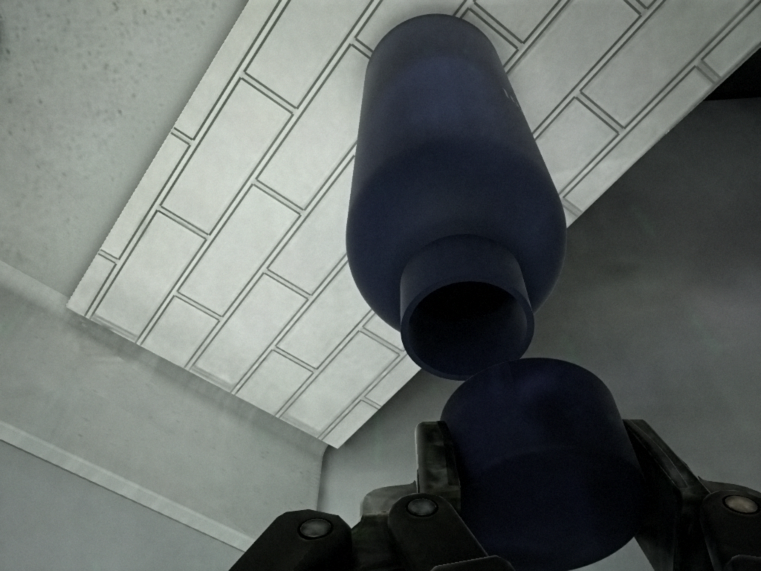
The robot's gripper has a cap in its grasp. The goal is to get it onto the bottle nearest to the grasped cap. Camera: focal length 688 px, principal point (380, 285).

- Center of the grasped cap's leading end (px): (526, 422)
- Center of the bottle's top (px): (467, 330)
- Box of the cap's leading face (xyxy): [439, 355, 615, 480]
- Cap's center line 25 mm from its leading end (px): (545, 507)
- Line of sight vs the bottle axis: 38 deg
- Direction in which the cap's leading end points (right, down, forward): [0.01, -0.56, 0.83]
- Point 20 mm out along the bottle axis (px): (474, 380)
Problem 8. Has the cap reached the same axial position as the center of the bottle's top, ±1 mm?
No
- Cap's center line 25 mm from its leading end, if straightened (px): (544, 507)
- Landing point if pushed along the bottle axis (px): (509, 346)
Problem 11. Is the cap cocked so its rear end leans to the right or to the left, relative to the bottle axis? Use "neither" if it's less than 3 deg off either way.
neither
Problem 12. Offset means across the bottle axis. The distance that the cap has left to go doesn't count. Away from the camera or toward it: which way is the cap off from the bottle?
away
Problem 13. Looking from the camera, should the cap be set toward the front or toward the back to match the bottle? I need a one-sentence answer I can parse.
It should be set toward the front.
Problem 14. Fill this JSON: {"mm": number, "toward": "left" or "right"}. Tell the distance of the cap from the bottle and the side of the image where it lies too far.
{"mm": 10.7, "toward": "right"}
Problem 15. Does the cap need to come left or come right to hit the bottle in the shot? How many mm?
Left, 10.7 mm
